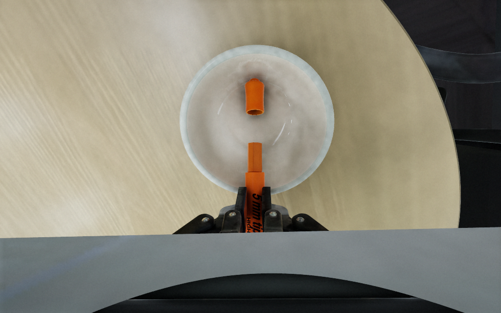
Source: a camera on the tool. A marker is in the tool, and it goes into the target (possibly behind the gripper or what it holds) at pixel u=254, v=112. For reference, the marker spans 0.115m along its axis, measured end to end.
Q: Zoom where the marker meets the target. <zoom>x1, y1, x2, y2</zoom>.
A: <zoom>190, 80, 300, 190</zoom>
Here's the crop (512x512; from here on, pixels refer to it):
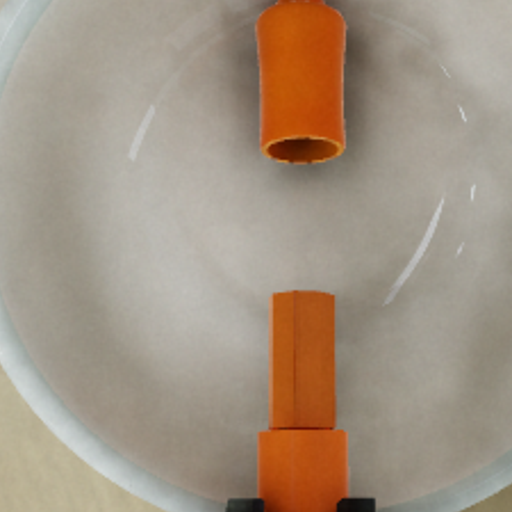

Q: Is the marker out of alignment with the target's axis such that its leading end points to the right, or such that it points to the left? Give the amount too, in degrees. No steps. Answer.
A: 0°

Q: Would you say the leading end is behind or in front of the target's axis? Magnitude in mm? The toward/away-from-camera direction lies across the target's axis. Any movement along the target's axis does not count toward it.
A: 2 mm in front

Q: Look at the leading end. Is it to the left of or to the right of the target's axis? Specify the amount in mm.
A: 1 mm left

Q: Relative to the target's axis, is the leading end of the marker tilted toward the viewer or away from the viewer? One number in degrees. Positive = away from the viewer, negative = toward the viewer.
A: 0

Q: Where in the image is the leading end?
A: (301, 296)

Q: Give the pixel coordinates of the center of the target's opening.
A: (302, 150)

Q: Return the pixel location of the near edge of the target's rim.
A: (302, 137)

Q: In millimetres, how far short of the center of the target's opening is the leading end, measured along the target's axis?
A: 31 mm

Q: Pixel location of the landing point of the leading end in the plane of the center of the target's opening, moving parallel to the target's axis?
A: (299, 147)
